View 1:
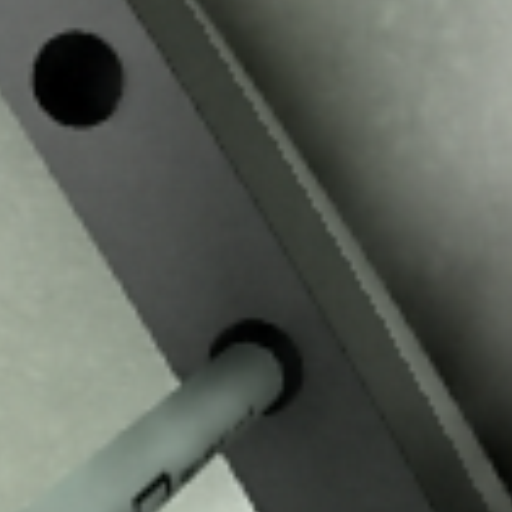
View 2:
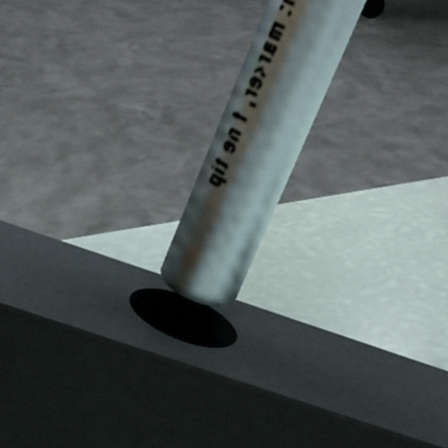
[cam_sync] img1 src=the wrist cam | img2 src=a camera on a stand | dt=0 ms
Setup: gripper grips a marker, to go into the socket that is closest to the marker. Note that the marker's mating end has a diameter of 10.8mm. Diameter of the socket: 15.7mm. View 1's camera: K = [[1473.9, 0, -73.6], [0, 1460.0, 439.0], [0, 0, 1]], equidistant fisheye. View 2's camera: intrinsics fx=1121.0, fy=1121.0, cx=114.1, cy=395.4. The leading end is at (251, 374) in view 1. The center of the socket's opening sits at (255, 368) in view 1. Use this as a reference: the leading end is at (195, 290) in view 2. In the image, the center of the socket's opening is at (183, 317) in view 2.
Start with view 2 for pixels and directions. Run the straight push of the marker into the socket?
No. Tilt the marker's tail end 3 deg toward the viewer, pivoting on its leading end. Then push it straight in.
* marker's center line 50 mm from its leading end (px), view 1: (122, 486)
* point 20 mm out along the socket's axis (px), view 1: (217, 404)
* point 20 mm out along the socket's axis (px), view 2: (239, 182)
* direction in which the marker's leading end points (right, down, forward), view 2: [-0.34, 0.84, 0.42]
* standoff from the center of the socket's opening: 4 mm
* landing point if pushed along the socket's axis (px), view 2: (183, 319)
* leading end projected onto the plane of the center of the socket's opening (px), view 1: (258, 366)
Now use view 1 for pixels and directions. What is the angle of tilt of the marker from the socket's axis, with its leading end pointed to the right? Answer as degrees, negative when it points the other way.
3
